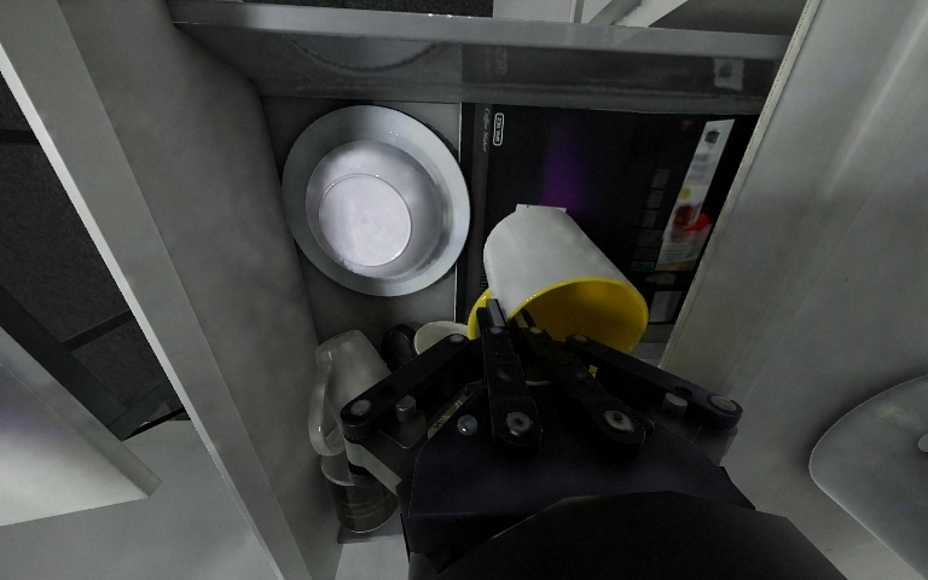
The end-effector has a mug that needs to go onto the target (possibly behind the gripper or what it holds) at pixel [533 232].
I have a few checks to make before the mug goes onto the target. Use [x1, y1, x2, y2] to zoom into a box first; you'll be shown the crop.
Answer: [240, 0, 700, 460]
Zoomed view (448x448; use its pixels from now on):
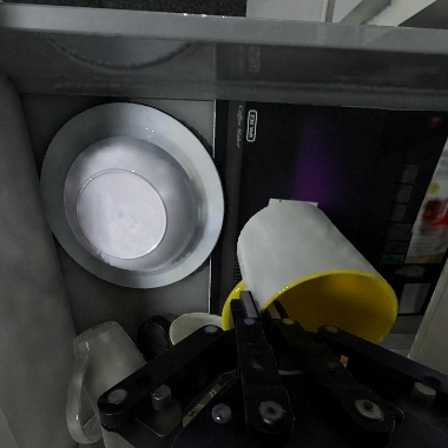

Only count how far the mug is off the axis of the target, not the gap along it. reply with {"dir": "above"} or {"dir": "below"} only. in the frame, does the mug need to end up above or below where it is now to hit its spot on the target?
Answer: {"dir": "above"}

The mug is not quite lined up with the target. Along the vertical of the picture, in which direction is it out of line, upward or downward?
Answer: Downward

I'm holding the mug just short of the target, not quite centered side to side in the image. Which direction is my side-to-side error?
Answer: Leftward.

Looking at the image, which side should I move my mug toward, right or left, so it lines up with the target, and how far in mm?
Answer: Right, 16 mm

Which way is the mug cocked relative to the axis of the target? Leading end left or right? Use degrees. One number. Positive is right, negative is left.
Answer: +1.2

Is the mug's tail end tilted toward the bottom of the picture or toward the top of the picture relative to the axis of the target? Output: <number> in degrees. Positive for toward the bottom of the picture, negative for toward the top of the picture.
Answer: +12.3

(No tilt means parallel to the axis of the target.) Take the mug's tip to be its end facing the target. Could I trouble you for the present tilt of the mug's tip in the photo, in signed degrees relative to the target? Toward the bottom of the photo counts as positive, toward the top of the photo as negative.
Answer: -12.3°

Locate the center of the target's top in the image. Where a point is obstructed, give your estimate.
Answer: [286, 226]

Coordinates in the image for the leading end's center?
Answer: [283, 245]

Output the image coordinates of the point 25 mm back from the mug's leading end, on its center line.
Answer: [291, 261]

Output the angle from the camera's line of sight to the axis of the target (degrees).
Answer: 22.1

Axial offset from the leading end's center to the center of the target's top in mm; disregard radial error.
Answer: Unclear from this far: about 32 to 62 mm. A closer look would help.

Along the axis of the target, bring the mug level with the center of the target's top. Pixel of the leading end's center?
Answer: [269, 231]
